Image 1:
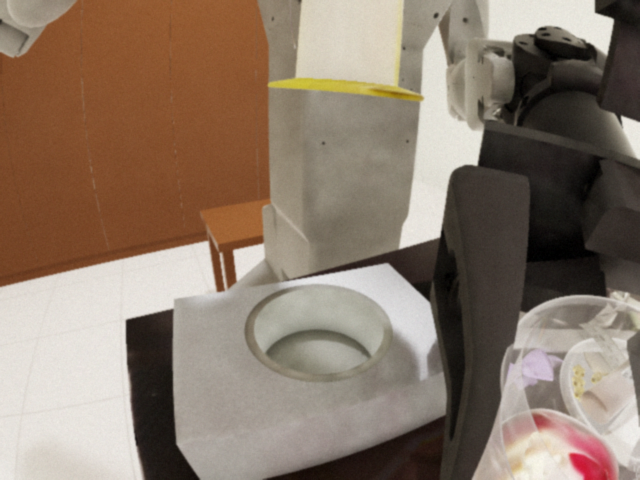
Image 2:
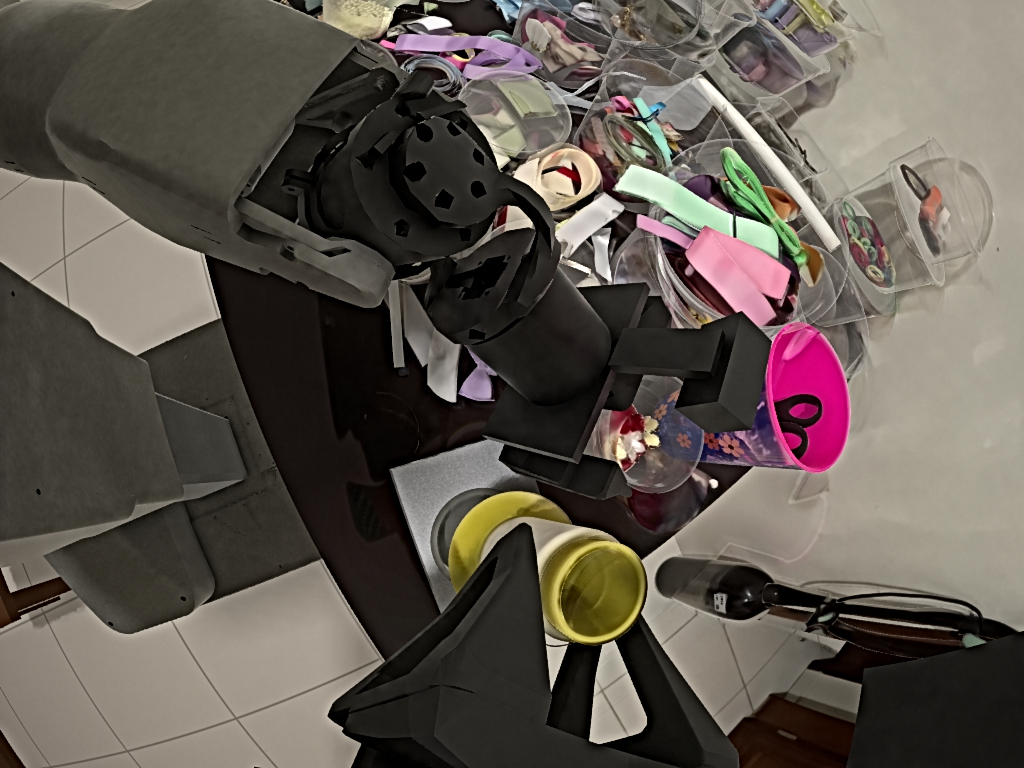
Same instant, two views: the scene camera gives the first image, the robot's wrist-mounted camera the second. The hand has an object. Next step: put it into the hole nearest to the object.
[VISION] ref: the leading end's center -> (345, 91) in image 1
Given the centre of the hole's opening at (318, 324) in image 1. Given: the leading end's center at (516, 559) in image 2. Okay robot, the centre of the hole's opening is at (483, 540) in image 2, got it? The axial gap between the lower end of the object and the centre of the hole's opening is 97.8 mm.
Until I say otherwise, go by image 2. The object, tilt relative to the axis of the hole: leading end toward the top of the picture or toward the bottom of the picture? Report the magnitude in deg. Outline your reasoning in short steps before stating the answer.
Leading end at (516, 559)
50 mm back along its center line: (571, 580)
If it were straight, that would be at (567, 589)
The difference has a component of 7.9 px toward the top of the picture
At about 3.04 px/mm, that's 7.9 / 3.04 = 2.6 mm
Its rear end leans asin(2.6 / 50) = 3° that way, so its leading end points toward the bottom of the picture
So: Down, 3 deg
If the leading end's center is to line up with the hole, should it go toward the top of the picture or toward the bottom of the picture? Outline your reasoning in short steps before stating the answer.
Leading end at (516, 559), hole at (483, 540)
Gap along the axis ≈ 97.8 mm
Pushed straight in, it lands at (466, 528)
Its miss has a component of 12.6 px toward the top of the picture
Scale that way ≈ 1.56 px/mm
Offset = 12.6 / 1.56 = 8.1 mm
So: Down
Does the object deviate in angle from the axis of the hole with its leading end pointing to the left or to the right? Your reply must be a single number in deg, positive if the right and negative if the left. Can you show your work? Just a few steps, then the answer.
Leading end at (516, 559)
50 mm back along its center line: (571, 580)
If it were straight, that would be at (567, 589)
The difference has a component of 4.0 px to the right
At about 2.97 px/mm, that's 4.0 / 2.97 = 1.3 mm
Its rear end leans asin(1.3 / 50) = 1° that way, so its leading end points to the left
So: -1
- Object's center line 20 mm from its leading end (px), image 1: (350, 39)
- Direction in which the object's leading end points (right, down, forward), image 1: [-0.07, 0.89, 0.46]
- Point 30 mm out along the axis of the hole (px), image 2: (496, 548)
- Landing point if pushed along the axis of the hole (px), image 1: (335, 310)
